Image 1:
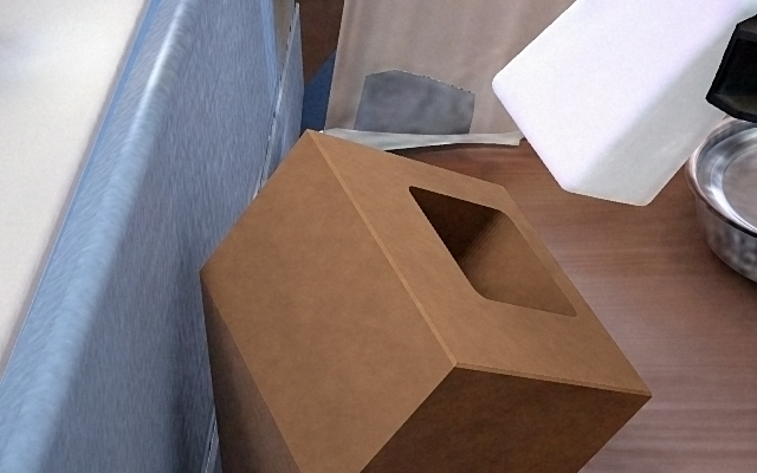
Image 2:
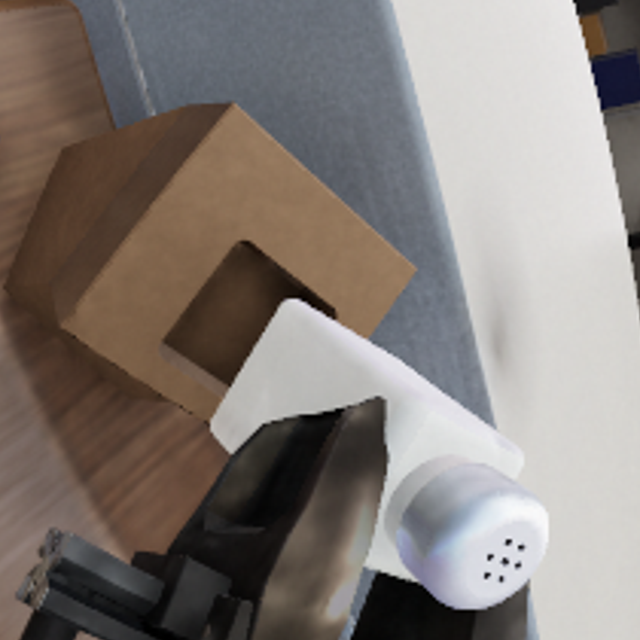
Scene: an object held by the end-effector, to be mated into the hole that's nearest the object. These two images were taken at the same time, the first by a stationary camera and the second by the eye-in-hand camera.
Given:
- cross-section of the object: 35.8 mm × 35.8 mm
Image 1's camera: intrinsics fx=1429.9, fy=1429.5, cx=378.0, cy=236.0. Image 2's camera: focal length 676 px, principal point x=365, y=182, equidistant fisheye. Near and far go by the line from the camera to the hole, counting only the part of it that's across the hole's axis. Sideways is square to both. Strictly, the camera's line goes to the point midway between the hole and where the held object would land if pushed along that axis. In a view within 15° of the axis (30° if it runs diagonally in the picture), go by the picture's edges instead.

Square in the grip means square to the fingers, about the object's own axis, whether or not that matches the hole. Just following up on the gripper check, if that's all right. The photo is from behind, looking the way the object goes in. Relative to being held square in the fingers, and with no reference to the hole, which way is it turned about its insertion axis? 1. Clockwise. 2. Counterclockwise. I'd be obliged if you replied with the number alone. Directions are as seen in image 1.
2

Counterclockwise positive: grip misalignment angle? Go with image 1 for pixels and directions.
+7°

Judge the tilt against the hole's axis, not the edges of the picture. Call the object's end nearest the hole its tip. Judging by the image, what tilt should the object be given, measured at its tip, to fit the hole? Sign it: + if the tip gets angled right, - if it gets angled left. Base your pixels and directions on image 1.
3°

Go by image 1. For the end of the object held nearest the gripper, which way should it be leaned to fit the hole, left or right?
left

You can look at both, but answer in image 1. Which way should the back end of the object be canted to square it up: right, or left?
It should be canted left.

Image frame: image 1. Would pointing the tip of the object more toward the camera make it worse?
No

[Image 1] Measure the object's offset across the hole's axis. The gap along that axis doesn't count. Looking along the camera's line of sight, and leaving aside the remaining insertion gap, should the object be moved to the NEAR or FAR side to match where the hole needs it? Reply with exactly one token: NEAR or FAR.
NEAR

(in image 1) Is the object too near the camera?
No

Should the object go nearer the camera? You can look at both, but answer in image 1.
Yes

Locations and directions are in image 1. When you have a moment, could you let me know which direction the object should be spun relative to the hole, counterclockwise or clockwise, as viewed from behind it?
Clockwise

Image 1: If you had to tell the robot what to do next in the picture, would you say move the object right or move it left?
I'd say move it right.
